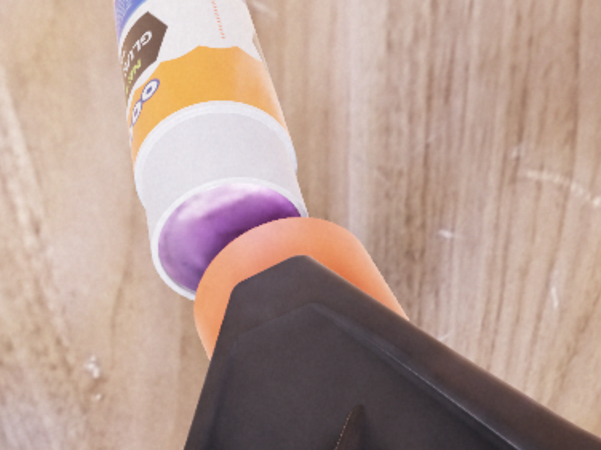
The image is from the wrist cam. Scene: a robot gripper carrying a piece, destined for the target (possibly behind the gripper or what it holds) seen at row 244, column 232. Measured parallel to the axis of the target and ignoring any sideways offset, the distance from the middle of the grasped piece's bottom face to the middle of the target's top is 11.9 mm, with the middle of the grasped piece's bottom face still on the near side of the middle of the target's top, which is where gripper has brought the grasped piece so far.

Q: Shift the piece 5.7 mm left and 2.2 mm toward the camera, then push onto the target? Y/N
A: No. Swing the piece's tail end 7 degrees left and 5 degrees away from the camera, pivoting on its leading end. Then make that move, and guide it straight on.
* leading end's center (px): (285, 297)
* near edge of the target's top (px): (216, 180)
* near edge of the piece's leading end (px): (266, 222)
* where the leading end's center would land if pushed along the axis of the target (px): (271, 246)
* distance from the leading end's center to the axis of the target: 6.1 mm
